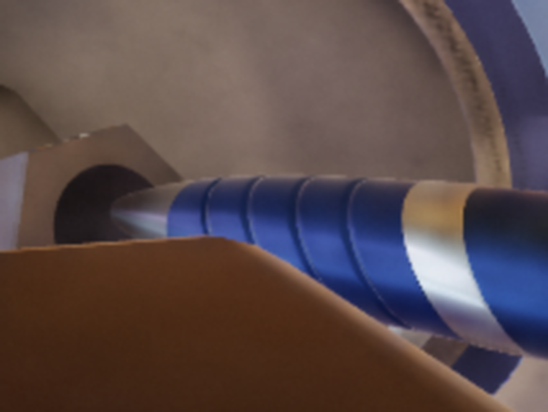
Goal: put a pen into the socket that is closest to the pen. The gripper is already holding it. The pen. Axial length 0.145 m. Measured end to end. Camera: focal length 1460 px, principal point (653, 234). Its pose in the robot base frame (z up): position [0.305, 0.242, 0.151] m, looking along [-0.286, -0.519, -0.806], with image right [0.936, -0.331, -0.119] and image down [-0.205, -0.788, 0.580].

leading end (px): (123, 211)
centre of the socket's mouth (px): (115, 232)
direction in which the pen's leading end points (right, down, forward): [-0.78, -0.10, 0.62]
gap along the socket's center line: 0.8 mm
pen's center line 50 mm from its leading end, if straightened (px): (499, 106)
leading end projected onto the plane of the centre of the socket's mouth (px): (118, 213)
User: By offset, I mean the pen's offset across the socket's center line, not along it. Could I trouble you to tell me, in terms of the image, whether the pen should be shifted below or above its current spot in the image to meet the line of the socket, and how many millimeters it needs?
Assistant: Below, 1.7 mm
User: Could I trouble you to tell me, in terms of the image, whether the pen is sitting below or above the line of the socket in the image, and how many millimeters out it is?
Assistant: Above, 1.7 mm
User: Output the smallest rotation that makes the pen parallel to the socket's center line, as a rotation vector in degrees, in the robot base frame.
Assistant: [-5, 10, 9]
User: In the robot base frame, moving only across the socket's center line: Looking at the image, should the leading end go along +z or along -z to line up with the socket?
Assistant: +z
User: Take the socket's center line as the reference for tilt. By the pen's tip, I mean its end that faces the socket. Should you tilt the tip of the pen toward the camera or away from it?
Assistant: toward
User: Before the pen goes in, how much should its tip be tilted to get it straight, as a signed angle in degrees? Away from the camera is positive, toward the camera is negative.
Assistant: -4.7°
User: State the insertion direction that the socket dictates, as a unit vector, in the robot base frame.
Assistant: [-0.94, -0.17, -0.30]
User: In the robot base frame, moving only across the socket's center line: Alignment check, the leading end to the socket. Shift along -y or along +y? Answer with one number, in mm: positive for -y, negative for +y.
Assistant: 1.1
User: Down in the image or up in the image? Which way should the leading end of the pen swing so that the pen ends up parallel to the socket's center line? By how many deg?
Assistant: down, 13.3°
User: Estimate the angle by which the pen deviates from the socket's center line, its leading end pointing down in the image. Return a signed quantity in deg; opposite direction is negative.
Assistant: -13.3
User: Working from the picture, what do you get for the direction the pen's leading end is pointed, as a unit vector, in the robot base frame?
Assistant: [-0.89, 0.01, -0.46]
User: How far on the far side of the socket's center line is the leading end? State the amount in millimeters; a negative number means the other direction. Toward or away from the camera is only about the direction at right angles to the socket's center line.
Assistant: 1.0
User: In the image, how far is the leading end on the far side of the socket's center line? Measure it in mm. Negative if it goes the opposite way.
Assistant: 1.0
